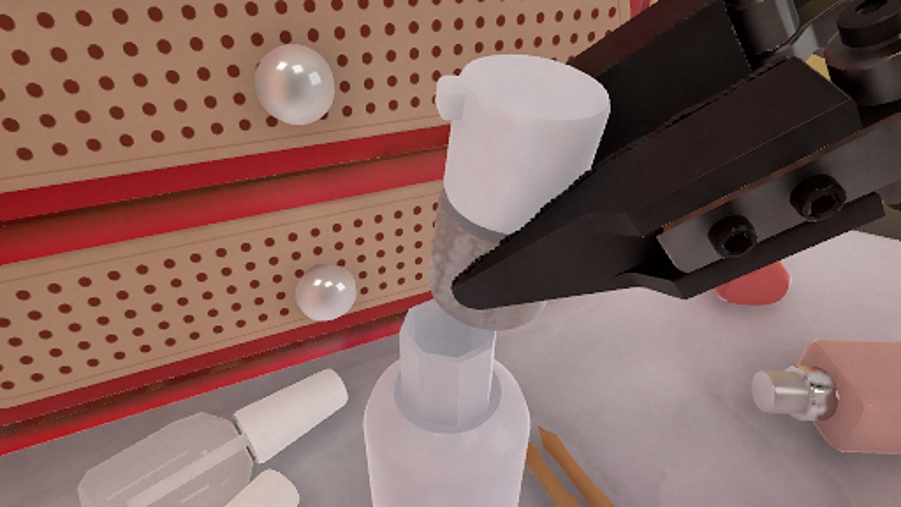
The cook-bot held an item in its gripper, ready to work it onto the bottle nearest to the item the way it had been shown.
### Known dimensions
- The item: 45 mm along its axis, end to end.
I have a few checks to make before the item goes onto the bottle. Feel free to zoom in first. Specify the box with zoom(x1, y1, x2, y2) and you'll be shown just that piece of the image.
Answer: zoom(280, 0, 780, 500)
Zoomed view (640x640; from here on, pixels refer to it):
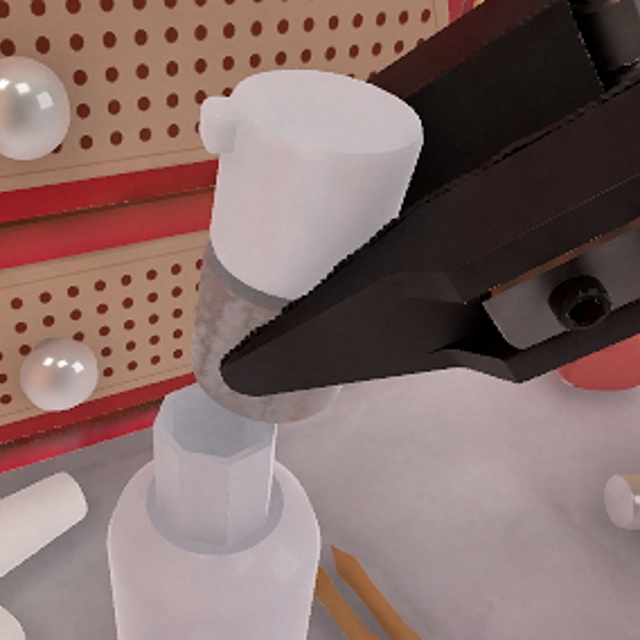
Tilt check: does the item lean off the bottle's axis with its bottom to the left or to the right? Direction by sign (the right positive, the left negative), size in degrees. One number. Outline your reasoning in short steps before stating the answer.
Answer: Bottom at (265, 367)
30 mm back along its center line: (303, 210)
If it were straight, that would be at (278, 195)
The difference has a component of 24.4 px to the right
At about 7.36 px/mm, that's 24.4 / 7.36 = 3.3 mm
Its upper end leans asin(3.3 / 30) = 6° that way, so its bottom points to the left
=> -6
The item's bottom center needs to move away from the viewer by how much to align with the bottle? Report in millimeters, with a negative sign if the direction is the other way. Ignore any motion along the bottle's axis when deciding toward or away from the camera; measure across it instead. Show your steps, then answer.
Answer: Bottom at (265, 367), bottle at (216, 418)
Gap along the axis ≈ 5.2 mm
Pushed straight on, it lands at (263, 391)
Its miss has a component of 29.6 px away from the viewer
Scale that way ≈ 4.03 px/mm
Offset = 29.6 / 4.03 = 7.3 mm
=> -7.3
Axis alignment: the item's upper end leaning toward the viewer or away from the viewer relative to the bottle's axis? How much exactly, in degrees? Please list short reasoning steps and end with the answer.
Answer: If it were straight, the item would be seen about 52° from end-on
It's seen about 46° from end-on
Its upper end leans 52 - 46 = 6° toward the viewer, so its bottom points away from the viewer
=> toward, 6°
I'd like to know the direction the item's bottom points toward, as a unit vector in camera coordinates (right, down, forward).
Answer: [-0.12, 0.74, 0.66]
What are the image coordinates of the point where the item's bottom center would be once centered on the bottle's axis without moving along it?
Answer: (217, 393)
